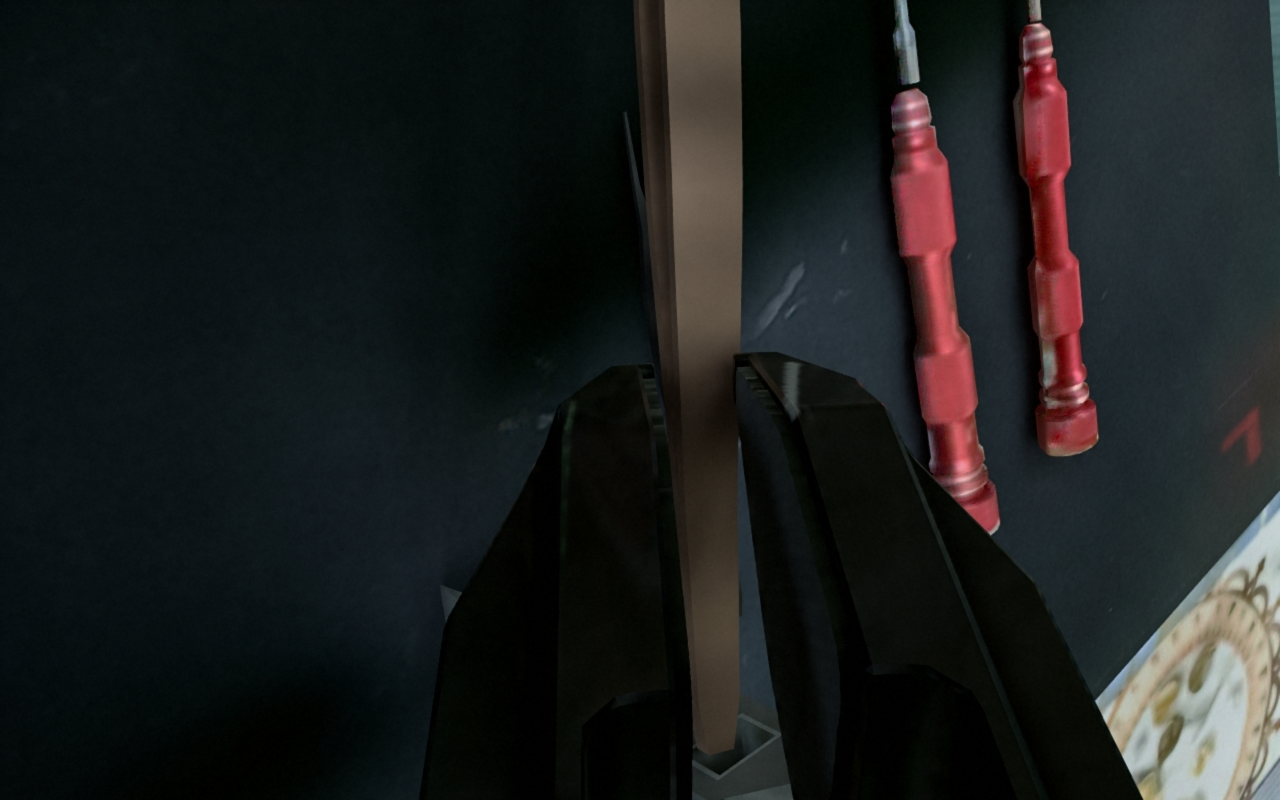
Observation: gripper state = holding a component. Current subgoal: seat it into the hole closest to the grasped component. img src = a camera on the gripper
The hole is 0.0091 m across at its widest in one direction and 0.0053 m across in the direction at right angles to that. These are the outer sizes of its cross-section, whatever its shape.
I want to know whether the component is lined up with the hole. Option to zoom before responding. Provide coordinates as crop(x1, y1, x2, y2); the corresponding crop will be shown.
crop(500, 370, 930, 800)
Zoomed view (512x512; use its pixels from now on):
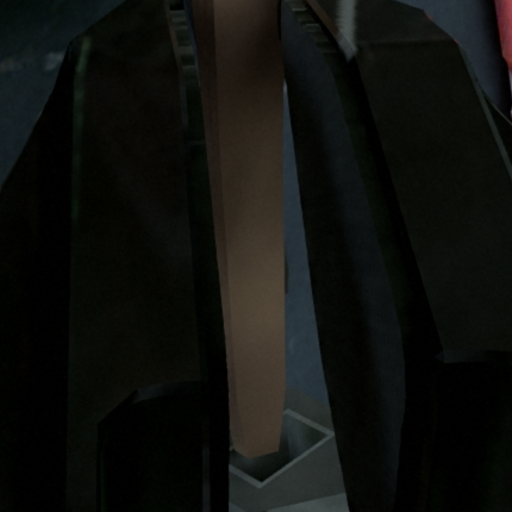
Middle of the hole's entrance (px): (274, 446)
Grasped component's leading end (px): (256, 450)
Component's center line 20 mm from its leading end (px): (247, 233)
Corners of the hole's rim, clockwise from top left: (219, 458), (286, 413), (328, 435), (261, 482)
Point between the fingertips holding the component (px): (236, 19)
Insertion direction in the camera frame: [0.09, 0.95, 0.29]
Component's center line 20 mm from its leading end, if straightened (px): (240, 252)
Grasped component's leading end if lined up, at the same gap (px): (273, 434)
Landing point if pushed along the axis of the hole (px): (257, 462)

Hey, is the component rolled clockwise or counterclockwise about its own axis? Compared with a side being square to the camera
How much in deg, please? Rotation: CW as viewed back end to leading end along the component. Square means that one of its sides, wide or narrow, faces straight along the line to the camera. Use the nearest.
31° counterclockwise

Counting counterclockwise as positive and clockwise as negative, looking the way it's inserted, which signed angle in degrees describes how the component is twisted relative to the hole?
-13°

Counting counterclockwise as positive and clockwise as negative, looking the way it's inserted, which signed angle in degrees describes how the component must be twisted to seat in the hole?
13°

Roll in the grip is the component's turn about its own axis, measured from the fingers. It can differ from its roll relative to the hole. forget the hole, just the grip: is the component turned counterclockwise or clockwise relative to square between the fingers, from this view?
counterclockwise

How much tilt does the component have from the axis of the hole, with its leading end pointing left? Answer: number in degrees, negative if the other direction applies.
2

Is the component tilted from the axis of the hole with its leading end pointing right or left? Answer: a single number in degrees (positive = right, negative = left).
-2

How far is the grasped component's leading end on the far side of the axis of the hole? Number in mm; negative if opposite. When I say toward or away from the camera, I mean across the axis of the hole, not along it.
-2

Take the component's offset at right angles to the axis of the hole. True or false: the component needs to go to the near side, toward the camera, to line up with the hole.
False

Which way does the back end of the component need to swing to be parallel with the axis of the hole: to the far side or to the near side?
Near side
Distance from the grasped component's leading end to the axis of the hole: 3 mm
